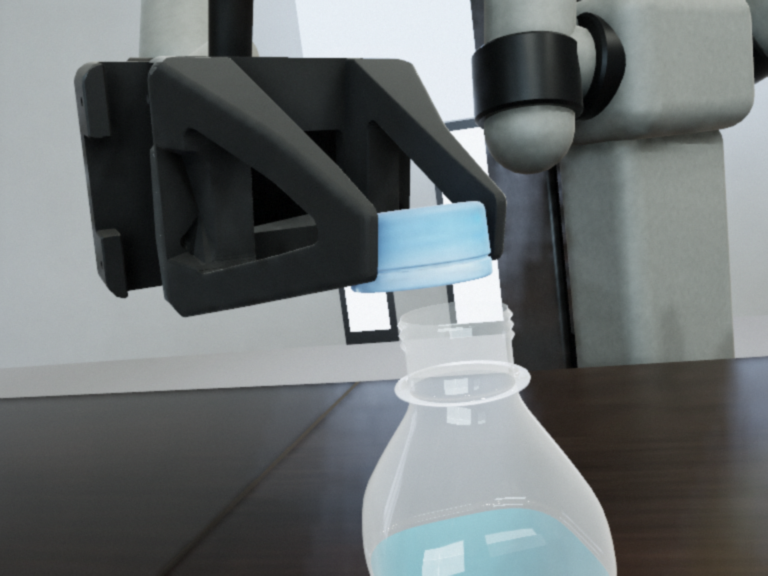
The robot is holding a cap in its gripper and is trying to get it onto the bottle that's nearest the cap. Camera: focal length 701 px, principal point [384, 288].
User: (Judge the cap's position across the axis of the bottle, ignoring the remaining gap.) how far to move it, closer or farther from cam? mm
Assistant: farther, 12.0 mm
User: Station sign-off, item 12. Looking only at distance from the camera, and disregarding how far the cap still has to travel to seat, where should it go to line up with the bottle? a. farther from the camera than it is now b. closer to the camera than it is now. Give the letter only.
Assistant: a
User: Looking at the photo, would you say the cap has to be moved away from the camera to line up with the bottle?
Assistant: Yes
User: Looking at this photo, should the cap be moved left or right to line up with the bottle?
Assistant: It should be moved right.
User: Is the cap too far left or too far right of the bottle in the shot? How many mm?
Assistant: Left, 6.3 mm
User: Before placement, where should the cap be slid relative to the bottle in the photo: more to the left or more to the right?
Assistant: It should be slid more to the right.
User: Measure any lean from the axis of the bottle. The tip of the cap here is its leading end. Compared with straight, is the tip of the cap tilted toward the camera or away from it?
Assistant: The tip is tilted 3.7° toward the camera.
